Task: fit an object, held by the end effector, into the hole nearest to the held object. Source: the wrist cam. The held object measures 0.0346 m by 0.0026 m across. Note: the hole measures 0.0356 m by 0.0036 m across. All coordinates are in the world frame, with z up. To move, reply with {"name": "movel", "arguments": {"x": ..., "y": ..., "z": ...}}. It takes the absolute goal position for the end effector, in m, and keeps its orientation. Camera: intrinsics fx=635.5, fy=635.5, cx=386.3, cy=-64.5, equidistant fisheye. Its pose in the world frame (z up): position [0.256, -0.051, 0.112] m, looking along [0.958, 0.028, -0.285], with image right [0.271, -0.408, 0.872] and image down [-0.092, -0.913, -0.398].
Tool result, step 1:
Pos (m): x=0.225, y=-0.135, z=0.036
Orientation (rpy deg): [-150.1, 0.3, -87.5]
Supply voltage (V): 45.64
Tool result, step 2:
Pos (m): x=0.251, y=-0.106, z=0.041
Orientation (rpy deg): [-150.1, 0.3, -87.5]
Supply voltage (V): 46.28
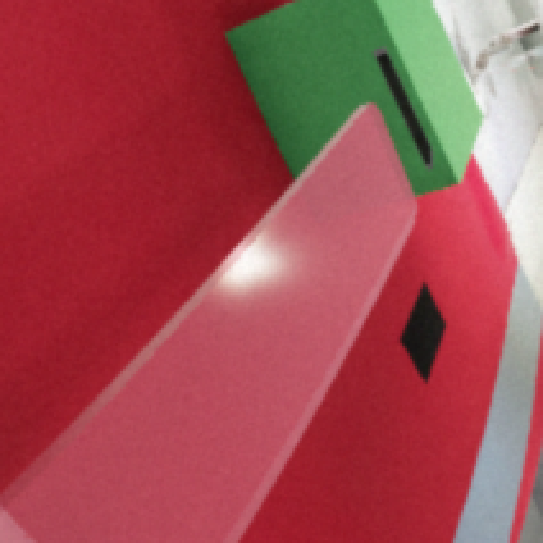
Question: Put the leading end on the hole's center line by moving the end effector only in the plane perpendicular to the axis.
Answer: {"name": "movel", "arguments": {"x": 0.251, "y": -0.102, "z": 0.038}}
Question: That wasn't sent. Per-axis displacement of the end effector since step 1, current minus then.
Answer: x=0.026, y=0.029, z=0.005
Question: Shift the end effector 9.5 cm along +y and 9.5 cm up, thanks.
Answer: {"name": "movel", "arguments": {"x": 0.251, "y": -0.011, "z": 0.136}}
